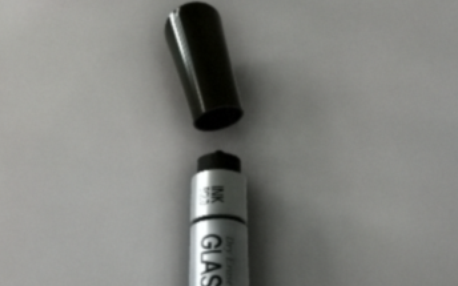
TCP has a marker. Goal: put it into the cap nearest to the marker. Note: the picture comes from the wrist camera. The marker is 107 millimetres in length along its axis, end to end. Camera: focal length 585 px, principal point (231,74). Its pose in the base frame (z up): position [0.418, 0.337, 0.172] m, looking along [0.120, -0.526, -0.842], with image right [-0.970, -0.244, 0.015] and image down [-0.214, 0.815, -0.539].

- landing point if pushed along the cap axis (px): (211,124)
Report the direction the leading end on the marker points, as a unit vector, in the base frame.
[0.26, -0.97, 0.00]
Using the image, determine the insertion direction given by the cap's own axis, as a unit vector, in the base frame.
[0.48, -0.88, 0.03]
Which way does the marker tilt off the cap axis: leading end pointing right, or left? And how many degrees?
right, 13°
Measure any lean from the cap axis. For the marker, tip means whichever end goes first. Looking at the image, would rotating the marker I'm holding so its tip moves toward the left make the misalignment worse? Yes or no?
No
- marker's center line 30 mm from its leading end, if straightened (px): (244,246)
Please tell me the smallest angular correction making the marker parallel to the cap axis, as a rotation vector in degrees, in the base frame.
[-2, -1, 14]
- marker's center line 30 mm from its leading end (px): (219,248)
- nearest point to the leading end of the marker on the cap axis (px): (226,145)
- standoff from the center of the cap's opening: 9.2 mm
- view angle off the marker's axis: 64°
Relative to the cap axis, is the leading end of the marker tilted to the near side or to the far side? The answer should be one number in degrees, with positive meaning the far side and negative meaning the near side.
4
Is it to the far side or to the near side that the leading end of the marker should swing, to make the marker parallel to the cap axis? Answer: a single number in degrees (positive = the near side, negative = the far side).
4
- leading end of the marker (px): (218,150)
